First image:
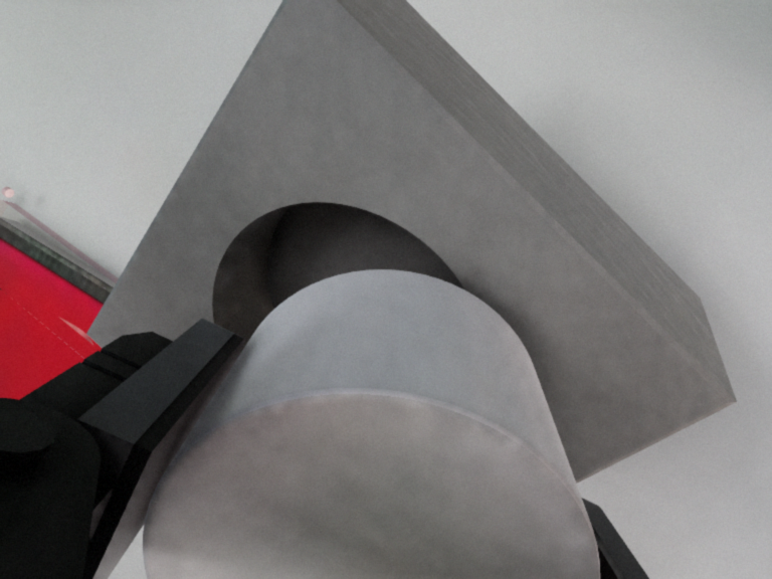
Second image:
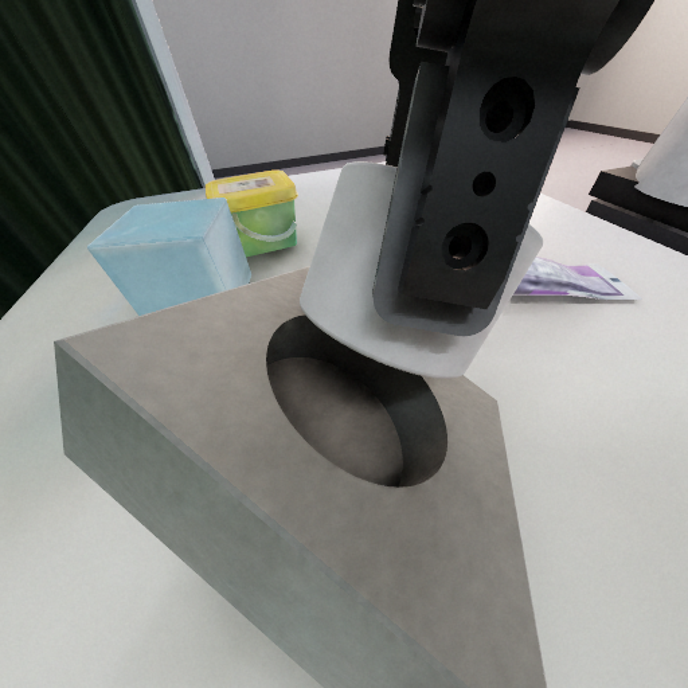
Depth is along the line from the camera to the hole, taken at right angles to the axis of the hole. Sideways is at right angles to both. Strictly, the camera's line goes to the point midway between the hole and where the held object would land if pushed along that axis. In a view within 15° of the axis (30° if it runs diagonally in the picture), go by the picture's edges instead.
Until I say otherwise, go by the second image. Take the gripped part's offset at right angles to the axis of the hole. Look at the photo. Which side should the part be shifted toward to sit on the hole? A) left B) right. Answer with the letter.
B
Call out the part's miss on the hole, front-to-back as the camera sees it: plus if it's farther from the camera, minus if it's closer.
+13 mm
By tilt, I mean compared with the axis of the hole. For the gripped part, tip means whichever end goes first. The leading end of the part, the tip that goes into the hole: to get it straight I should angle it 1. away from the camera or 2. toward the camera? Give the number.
1
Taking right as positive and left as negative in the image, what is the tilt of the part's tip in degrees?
13°
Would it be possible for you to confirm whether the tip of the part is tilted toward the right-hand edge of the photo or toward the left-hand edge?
It is tilted toward the right-hand edge.
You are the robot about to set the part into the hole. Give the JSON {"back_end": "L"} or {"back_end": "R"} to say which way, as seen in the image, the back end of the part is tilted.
{"back_end": "L"}
